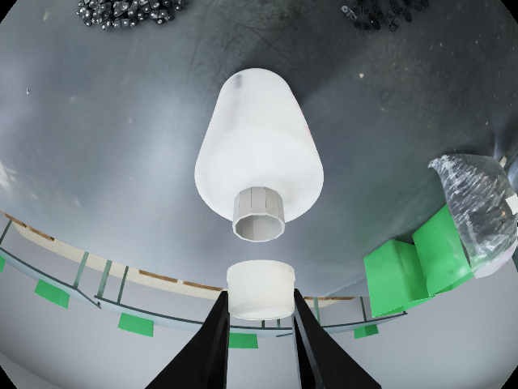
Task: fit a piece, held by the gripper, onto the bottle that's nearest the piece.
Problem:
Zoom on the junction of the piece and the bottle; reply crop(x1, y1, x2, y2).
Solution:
crop(210, 200, 360, 350)
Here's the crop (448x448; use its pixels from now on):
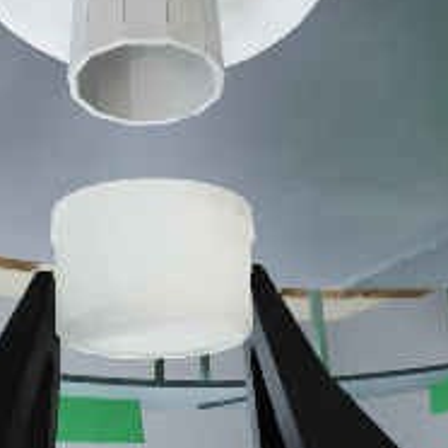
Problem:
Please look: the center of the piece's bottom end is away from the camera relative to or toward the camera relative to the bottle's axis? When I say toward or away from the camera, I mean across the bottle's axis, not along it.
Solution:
Away
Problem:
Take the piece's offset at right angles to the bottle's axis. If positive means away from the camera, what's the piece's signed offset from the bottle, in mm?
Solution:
+13 mm
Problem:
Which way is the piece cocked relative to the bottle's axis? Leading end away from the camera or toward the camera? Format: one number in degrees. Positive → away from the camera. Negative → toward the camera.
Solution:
+2
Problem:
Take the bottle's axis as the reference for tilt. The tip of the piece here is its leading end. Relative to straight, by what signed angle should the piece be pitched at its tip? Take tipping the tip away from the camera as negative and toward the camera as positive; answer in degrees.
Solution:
+2°
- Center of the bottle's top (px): (146, 85)
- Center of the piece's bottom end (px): (152, 218)
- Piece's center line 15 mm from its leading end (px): (154, 288)
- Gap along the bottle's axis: 24 mm
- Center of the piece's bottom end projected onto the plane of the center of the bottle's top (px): (150, 117)
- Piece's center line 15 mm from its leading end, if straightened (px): (153, 289)
